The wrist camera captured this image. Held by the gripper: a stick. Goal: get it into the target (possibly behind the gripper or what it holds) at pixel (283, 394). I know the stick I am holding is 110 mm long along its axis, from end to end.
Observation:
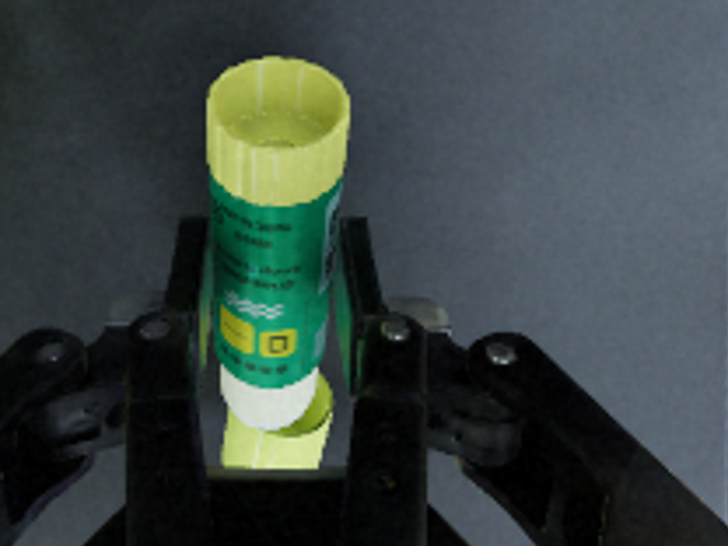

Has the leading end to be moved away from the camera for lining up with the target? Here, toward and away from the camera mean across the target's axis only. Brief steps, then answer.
Leading end at [267, 389], target at [283, 394]
Gap along the axis ≈ 10.2 mm
Pushed straight in, it lands at [262, 414]
Its miss has a component of 24.0 px towards the camera
Scale that way ≈ 2.68 px/mm
Offset = 24.0 / 2.68 = 9.0 mm
=> Yes
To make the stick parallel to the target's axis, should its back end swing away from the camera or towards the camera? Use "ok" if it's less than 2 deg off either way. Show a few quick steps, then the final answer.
If it were straight, the stick would be seen about 43° from end-on
It's seen about 31° from end-on
Its back end leans 43 - 31 = 12° towards the camera, so its leading end points away from the camera
=> Away
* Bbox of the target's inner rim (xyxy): [238, 359, 327, 433]
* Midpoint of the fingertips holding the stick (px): [273, 250]
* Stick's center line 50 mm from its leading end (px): [271, 280]
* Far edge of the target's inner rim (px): [289, 360]
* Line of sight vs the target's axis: 43 deg
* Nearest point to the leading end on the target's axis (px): [288, 369]
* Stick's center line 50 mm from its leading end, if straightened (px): [295, 252]
